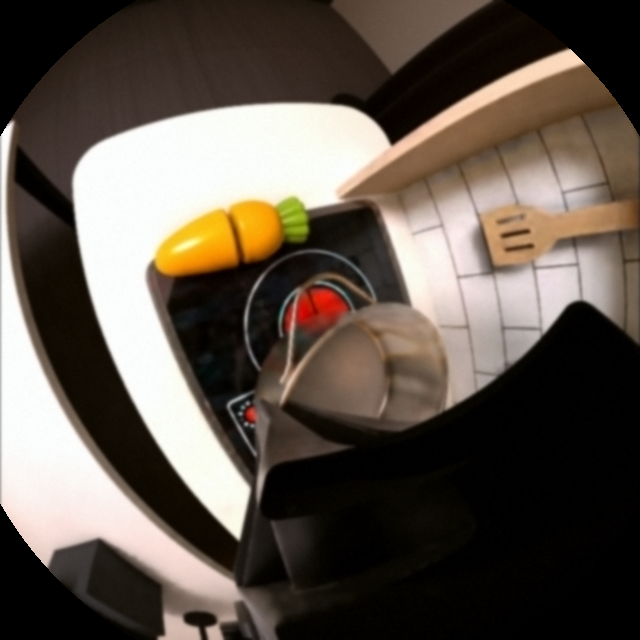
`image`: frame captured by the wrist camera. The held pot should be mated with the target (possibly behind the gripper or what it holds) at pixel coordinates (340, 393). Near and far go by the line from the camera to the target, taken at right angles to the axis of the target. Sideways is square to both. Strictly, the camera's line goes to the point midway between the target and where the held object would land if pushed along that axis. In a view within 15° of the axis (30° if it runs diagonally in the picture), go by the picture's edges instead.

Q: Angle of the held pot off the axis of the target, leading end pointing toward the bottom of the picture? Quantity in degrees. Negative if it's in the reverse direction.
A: 0
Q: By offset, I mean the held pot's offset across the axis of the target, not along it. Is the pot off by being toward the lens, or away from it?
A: Toward the lens, 19.7 mm.
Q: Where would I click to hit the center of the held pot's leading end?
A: (330, 392)
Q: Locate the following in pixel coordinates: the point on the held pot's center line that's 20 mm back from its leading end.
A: (348, 401)
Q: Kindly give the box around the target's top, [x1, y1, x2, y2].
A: [151, 205, 436, 541]
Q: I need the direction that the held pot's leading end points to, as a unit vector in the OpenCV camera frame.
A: [-0.50, -0.06, 0.86]
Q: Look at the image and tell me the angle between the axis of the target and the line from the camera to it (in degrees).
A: 35
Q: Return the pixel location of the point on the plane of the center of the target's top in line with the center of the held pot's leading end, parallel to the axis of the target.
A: (319, 385)
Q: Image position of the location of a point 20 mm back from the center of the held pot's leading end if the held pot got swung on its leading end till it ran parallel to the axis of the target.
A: (346, 400)
